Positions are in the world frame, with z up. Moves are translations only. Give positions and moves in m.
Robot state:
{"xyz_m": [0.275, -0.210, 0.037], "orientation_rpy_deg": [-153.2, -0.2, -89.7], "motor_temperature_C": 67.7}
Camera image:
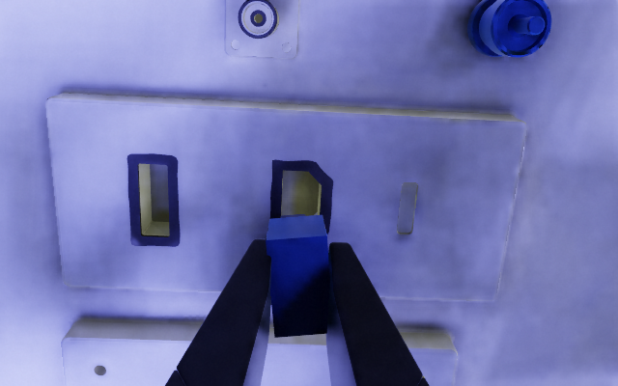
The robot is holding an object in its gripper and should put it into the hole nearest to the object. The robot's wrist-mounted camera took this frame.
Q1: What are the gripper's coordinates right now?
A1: [0.275, -0.210, 0.037]
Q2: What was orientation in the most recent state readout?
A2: [-153.2, -0.2, -89.7]
